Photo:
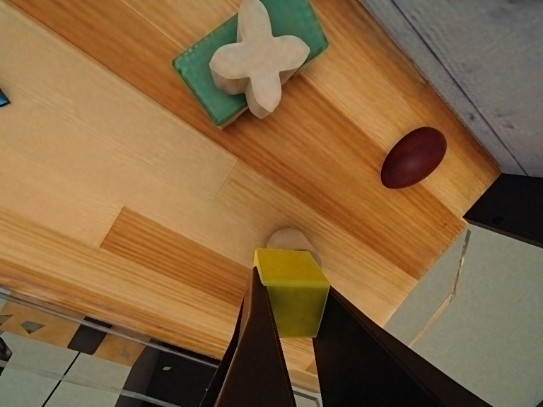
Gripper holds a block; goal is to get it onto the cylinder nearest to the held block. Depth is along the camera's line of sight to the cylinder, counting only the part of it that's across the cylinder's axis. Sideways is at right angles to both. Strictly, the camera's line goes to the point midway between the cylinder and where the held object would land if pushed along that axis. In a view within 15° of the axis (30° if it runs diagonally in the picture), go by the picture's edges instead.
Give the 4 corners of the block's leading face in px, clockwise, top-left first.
(255, 246), (308, 250), (298, 296), (248, 295)
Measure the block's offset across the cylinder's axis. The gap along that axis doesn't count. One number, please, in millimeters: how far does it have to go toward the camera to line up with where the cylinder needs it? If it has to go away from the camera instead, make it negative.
-6.4 mm
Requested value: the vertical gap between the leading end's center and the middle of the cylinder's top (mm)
2.2
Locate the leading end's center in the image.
(278, 273)
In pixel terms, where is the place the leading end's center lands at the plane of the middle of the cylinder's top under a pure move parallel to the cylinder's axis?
(277, 270)
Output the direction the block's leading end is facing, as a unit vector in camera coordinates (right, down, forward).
[-0.16, -0.26, 0.95]
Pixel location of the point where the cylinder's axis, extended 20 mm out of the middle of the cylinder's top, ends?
(311, 295)
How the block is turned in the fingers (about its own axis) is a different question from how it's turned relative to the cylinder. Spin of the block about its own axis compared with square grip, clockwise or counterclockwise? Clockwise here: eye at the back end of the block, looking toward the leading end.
Counterclockwise
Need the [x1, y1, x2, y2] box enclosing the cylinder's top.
[274, 248, 323, 292]
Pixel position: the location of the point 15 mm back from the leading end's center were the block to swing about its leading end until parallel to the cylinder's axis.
(285, 291)
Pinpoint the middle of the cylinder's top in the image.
(299, 271)
